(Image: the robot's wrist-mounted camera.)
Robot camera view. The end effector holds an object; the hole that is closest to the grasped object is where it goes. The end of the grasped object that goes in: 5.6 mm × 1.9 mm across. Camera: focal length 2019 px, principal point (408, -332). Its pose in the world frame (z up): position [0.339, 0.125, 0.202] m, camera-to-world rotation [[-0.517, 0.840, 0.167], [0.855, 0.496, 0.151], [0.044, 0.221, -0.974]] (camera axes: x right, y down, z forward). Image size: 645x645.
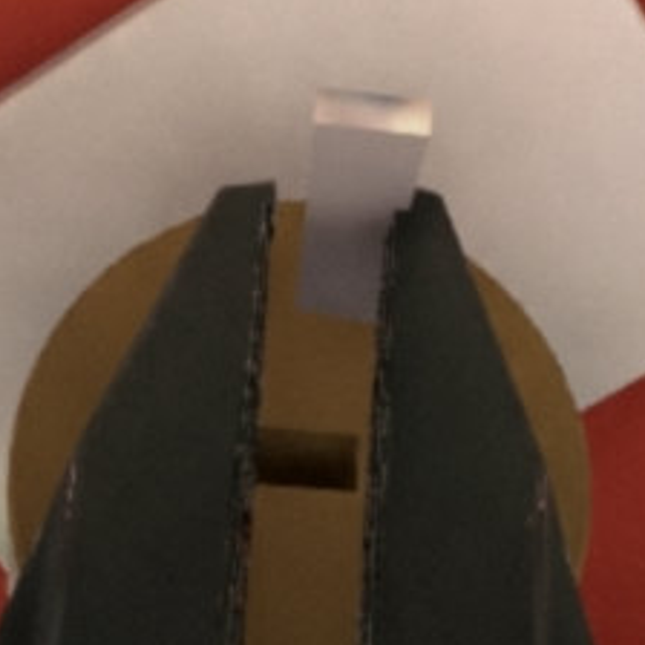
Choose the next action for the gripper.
Tilt the object's rear end 9 degrees to the far side, pivoting on its leading end. Shift the object 4 mm to the far side. Then slide it straight in.
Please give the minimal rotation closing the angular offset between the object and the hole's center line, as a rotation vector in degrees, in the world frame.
[3, -9, -2]
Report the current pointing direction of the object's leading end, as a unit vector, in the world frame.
[0.67, 0.33, -0.67]
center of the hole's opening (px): (305, 458)
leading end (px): (341, 306)
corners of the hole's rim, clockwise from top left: (253, 425), (359, 434), (356, 492), (249, 483)
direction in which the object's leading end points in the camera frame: [-0.09, 0.58, 0.81]
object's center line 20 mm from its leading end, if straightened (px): (380, 138)
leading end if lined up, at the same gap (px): (353, 249)
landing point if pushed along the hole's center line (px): (293, 511)
